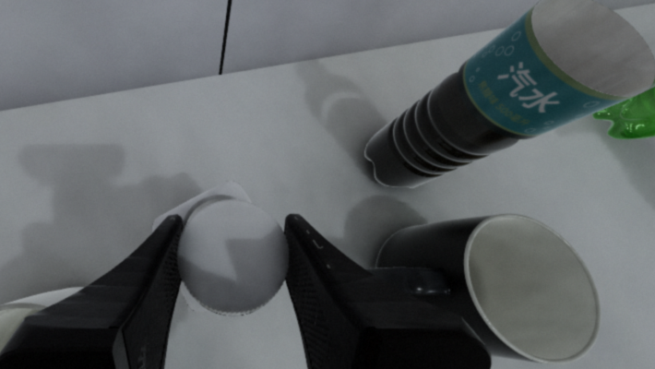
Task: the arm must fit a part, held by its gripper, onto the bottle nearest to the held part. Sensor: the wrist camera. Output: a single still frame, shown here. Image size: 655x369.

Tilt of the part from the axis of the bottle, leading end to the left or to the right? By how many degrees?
Right, 6.2°

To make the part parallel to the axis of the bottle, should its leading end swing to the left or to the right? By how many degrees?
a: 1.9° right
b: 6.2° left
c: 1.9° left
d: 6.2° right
b

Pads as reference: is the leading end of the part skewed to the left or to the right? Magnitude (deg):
0.0°

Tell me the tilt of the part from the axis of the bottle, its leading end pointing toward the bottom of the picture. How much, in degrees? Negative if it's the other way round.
8.2

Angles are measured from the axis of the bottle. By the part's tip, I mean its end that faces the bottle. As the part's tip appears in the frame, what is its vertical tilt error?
Tip tilted down

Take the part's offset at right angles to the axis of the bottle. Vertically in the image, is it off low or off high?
Low

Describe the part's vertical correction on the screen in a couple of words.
Move it up

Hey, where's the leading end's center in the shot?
(232, 260)

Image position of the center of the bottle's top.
(221, 233)

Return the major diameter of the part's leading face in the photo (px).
105 px

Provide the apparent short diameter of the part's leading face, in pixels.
102 px

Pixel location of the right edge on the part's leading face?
(283, 259)

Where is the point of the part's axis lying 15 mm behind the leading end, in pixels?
(232, 251)

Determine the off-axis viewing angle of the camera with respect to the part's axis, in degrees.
11.7°

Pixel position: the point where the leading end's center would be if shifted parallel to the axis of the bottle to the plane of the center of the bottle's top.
(230, 261)

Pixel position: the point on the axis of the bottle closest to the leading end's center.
(223, 230)
